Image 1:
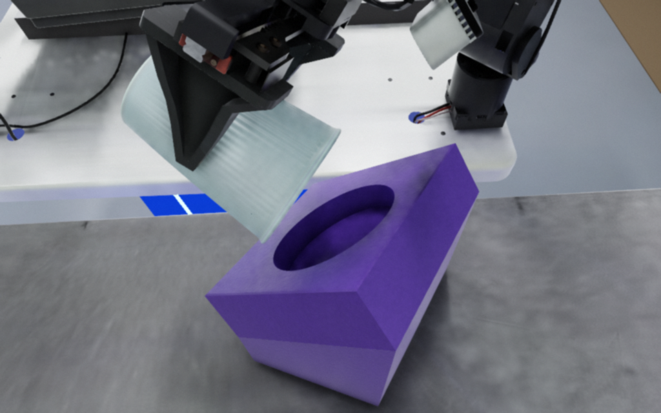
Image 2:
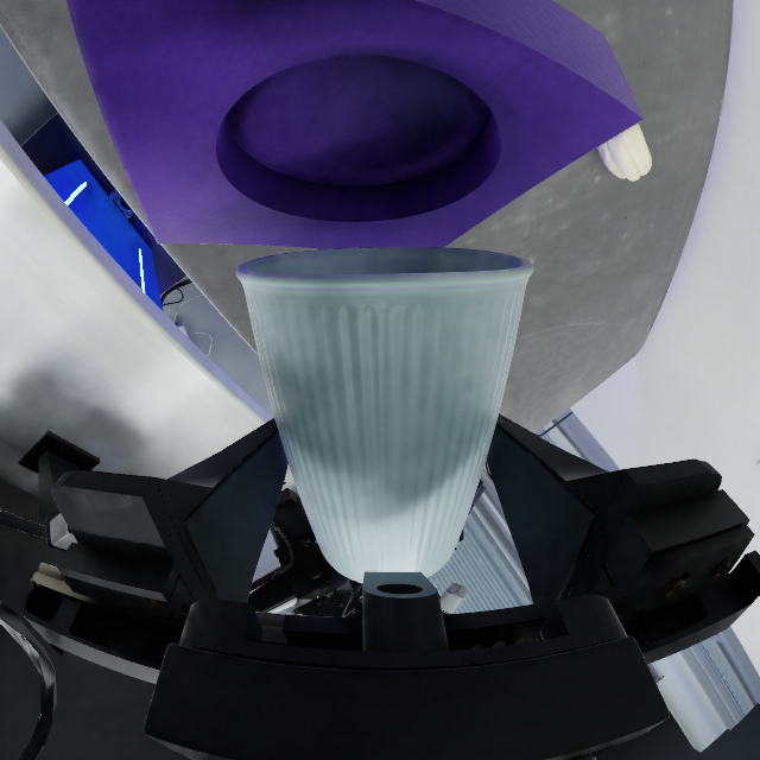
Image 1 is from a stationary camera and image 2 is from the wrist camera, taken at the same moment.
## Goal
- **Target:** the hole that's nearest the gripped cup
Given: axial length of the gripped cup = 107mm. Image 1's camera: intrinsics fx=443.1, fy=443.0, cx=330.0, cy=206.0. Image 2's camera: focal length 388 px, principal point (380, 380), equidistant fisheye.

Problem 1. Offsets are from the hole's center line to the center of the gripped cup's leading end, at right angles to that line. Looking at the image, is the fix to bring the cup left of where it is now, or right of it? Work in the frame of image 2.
The fix is to bring it left.

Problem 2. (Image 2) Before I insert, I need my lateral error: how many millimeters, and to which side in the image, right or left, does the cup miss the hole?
7.3 mm, right

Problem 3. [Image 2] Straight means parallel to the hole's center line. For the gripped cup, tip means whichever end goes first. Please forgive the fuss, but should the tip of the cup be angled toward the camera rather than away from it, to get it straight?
No

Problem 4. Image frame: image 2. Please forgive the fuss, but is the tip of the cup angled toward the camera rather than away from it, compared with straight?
Yes

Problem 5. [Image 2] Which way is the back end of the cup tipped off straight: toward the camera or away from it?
The back end is tipped away from the camera.

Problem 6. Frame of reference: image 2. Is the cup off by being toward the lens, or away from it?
Toward the lens, 1.1 mm.

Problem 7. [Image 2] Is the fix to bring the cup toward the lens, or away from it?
Away from the lens, 1.1 mm.
